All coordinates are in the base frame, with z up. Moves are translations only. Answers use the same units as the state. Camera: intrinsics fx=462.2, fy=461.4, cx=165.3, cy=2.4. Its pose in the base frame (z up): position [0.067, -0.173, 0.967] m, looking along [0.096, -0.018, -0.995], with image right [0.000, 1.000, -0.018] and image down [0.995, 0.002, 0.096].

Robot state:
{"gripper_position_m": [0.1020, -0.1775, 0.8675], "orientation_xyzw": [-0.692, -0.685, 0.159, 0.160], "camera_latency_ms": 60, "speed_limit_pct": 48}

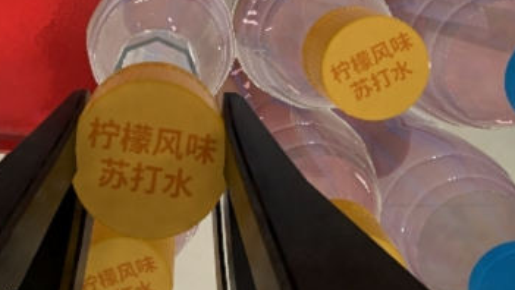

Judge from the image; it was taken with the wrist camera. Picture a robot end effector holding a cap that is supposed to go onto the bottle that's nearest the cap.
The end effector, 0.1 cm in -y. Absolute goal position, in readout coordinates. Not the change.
[0.1020, -0.1785, 0.8675]
